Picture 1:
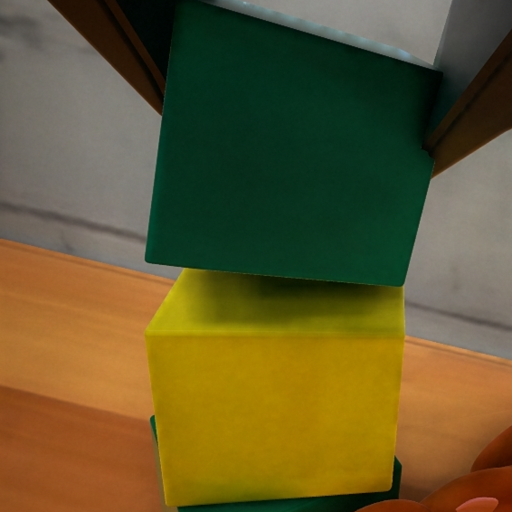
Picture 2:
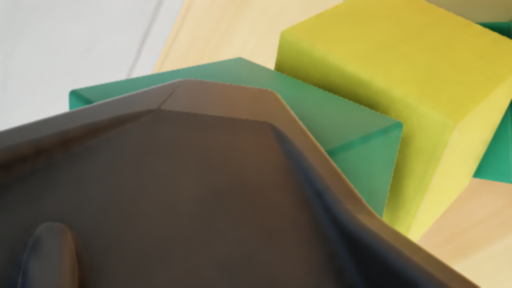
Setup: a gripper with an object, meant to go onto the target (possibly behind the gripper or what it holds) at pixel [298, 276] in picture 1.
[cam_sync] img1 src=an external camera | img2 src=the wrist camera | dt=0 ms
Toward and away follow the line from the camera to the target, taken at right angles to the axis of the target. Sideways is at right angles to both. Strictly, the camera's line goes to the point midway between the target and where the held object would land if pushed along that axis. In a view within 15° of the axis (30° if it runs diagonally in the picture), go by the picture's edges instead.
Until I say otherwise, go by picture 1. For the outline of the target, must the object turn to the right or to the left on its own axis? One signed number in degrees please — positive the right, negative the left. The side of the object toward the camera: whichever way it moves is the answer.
-11
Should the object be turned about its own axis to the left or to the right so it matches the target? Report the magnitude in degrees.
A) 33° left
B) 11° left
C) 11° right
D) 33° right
B
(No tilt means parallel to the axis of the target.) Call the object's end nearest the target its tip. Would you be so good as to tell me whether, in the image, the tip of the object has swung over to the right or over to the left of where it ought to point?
It has swung 9° over to the left.
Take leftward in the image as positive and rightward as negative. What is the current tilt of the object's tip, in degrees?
9°
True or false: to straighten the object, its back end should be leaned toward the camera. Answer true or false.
true
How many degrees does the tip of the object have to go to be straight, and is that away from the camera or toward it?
5°, away from the camera
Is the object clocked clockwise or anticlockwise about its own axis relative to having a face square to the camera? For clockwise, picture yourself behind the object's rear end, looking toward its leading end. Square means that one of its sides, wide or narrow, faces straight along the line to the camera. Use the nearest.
Anticlockwise
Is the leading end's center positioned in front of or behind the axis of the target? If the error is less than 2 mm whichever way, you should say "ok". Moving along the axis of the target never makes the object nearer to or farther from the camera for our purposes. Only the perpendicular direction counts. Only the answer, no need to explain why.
Behind
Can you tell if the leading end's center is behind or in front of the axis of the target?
Behind
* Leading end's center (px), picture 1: [280, 235]
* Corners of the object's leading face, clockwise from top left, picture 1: [168, 186], [366, 215], [404, 289], [142, 267]
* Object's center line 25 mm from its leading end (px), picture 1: [313, 59]
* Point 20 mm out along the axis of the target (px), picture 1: [298, 142]
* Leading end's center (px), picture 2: [300, 176]
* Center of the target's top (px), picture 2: [336, 155]
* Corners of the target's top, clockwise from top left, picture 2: [278, 28], [457, 123], [389, 273], [252, 177]
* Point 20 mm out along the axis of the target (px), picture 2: [247, 222]
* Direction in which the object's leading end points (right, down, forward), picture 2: [0.70, -0.24, 0.67]
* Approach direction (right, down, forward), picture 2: [0.65, -0.42, 0.63]
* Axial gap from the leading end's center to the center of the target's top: 5.3 mm
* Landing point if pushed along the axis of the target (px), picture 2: [321, 160]
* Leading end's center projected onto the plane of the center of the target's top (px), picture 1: [281, 268]
